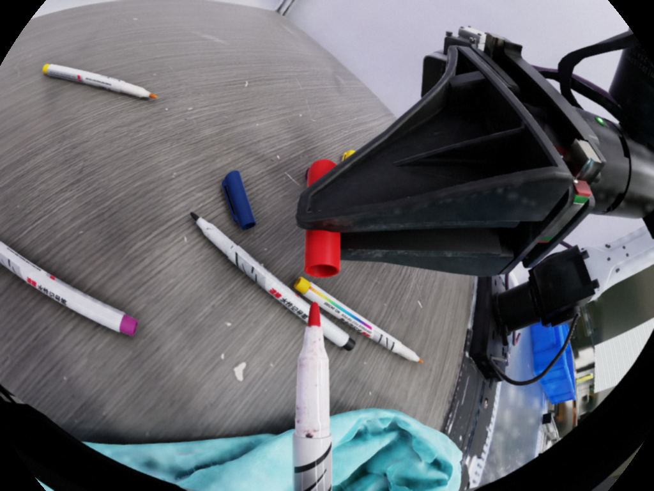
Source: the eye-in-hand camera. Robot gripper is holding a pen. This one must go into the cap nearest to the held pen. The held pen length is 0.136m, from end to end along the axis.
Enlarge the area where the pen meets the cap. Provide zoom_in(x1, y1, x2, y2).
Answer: zoom_in(230, 240, 440, 450)
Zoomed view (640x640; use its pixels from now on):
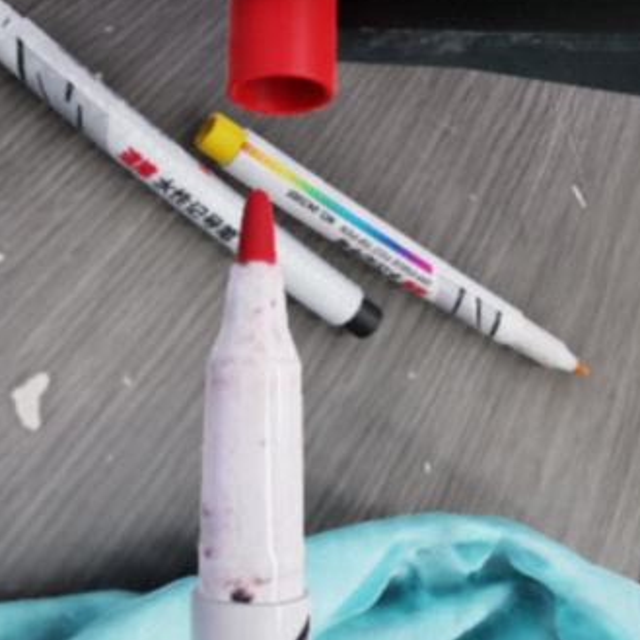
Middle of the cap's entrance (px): (280, 96)
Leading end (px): (258, 189)
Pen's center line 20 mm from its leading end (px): (253, 411)
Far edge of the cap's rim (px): (279, 113)
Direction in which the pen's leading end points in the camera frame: [0.01, -0.88, 0.48]
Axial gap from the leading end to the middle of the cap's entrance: 10.2 mm
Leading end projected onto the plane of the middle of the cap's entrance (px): (260, 87)

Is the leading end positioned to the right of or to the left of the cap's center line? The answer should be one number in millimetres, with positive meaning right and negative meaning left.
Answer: -1.9

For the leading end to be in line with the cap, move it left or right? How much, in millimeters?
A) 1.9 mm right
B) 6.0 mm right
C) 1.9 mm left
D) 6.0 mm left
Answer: A

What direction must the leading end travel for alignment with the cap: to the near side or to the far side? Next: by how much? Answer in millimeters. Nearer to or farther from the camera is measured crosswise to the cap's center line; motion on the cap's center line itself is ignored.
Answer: 2.2 mm to the far side
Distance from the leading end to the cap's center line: 2.9 mm
